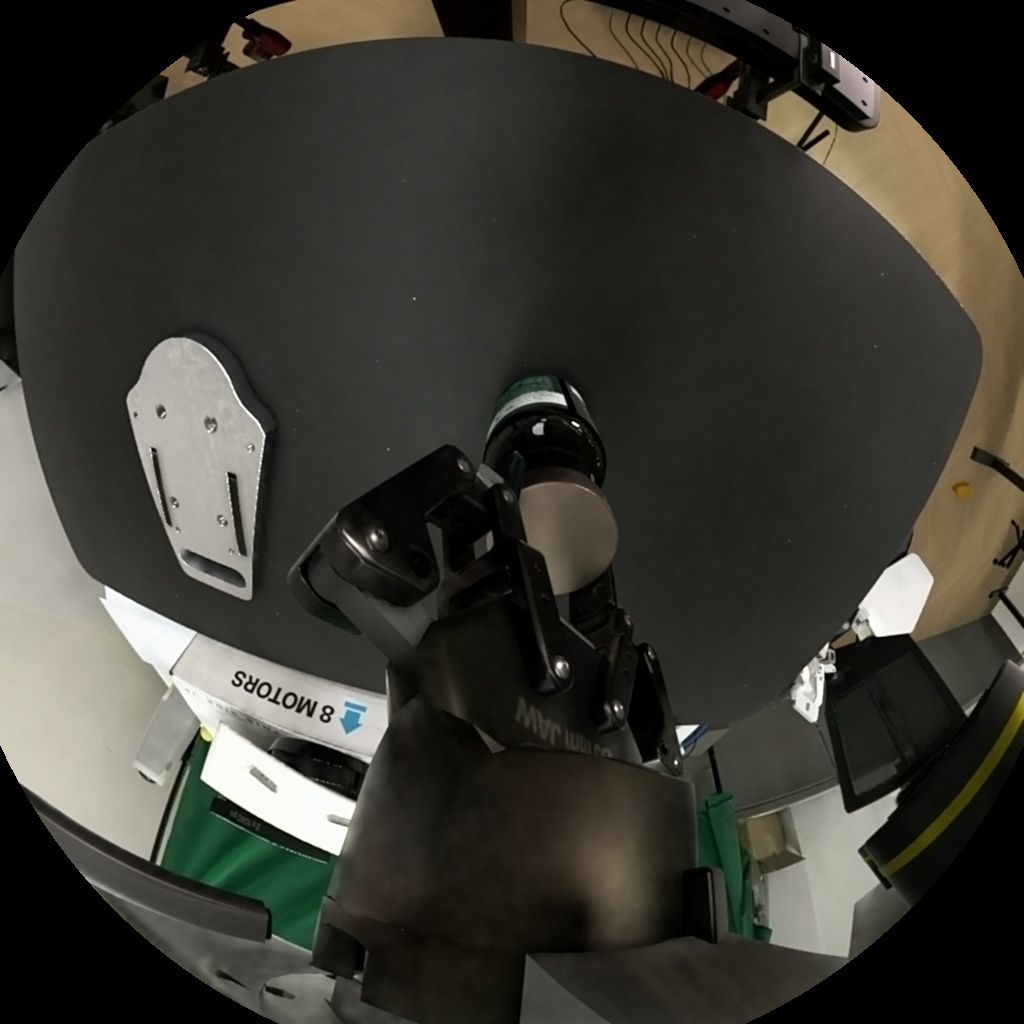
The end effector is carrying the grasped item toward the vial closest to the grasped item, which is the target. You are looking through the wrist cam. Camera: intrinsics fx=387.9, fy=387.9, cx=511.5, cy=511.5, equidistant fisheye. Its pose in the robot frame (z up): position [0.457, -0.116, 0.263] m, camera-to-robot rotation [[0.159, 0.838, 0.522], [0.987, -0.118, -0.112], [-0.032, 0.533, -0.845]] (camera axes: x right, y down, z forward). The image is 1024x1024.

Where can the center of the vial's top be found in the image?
[547, 495]
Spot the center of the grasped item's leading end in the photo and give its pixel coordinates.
[550, 522]
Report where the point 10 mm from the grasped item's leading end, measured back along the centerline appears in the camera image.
[551, 534]
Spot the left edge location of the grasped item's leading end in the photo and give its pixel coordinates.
[490, 528]
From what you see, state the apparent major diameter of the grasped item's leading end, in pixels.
120
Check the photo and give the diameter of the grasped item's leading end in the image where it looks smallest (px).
106
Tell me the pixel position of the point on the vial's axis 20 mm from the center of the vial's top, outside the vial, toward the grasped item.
[549, 520]
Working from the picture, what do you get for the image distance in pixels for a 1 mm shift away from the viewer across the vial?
2.0
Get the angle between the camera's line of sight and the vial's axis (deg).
30
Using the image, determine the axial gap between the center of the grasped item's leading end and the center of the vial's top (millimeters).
5.3
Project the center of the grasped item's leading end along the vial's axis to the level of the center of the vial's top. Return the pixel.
[549, 516]
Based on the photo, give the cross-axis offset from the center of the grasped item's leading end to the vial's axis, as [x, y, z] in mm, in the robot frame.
[-11.1, 0.4, 0.0]
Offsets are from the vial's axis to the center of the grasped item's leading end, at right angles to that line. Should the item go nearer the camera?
Yes
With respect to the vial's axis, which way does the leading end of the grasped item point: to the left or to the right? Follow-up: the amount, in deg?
1° left
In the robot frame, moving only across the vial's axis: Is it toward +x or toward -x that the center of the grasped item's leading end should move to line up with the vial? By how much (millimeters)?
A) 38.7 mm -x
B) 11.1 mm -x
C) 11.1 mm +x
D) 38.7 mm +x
B
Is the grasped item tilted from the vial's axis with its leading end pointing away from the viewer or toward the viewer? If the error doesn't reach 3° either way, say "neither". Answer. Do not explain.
away
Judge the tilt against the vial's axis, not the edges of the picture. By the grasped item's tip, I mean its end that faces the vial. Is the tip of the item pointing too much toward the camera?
No
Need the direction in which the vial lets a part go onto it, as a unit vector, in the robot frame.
[0.00, 0.00, -1.00]
